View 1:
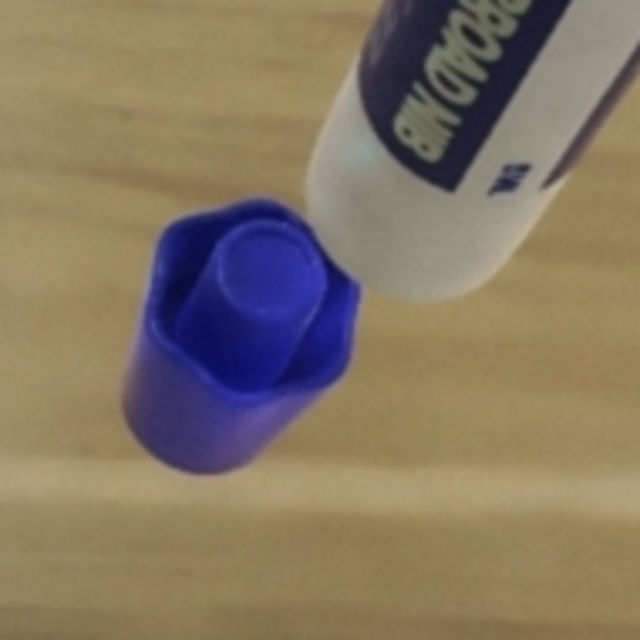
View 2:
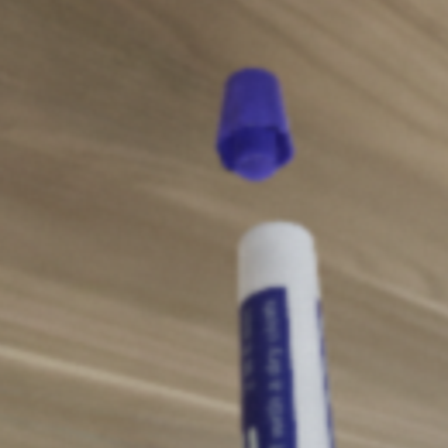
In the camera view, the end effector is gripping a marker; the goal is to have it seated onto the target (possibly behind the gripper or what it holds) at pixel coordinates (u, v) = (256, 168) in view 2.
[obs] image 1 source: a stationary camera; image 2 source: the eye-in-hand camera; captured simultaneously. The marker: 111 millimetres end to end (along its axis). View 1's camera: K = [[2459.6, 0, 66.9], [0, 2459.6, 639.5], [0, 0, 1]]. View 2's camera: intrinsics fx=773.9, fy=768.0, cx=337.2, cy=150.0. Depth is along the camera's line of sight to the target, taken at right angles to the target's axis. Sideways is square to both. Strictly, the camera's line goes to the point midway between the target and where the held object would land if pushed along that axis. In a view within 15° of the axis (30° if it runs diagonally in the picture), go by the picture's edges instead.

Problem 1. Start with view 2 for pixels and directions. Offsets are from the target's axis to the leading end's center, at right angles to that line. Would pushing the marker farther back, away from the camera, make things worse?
Yes
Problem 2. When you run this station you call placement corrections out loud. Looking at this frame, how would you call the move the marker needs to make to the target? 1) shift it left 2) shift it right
1
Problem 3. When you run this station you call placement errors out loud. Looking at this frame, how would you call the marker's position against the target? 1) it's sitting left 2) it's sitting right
2
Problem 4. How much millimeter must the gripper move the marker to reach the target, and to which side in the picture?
3.5 mm to the left
